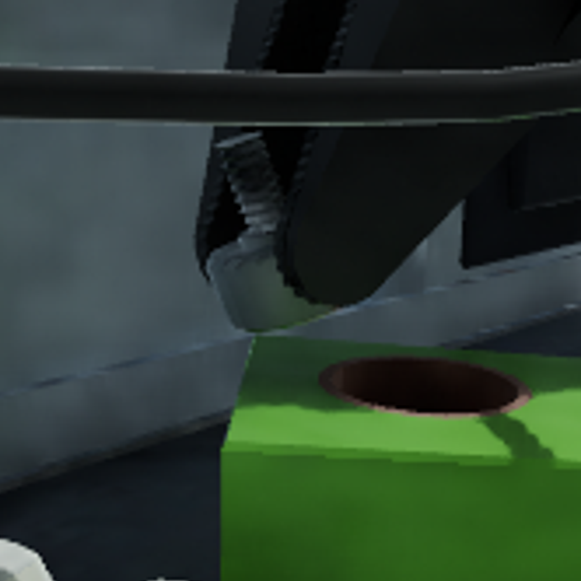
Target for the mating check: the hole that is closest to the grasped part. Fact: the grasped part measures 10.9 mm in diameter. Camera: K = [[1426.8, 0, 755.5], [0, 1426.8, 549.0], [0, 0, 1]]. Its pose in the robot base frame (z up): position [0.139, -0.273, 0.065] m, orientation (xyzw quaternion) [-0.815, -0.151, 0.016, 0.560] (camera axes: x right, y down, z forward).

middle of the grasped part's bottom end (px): [303, 305]
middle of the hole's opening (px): [426, 384]
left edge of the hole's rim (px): [330, 378]
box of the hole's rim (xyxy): [331, 358, 519, 414]
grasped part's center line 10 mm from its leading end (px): [252, 177]
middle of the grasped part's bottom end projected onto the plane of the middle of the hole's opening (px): [301, 373]
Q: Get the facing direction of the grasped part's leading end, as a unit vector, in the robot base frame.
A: [0.31, 0.21, -0.93]
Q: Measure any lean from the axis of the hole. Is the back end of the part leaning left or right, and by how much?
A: Left, 22°
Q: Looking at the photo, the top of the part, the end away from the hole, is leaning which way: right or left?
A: left
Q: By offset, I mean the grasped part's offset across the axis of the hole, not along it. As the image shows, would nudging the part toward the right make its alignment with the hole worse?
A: No
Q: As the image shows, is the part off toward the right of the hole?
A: No
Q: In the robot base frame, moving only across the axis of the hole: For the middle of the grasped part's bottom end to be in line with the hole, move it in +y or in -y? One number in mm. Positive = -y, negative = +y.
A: -3.9
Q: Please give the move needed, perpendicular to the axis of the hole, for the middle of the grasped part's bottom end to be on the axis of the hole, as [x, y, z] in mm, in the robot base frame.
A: [8.6, 3.9, 0.0]
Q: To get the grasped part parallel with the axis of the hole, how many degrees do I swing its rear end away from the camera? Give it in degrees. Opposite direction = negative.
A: 2
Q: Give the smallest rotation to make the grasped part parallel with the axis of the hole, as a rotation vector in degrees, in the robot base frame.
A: [-12, 18, 0]
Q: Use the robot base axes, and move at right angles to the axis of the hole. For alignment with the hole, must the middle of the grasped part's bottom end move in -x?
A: no
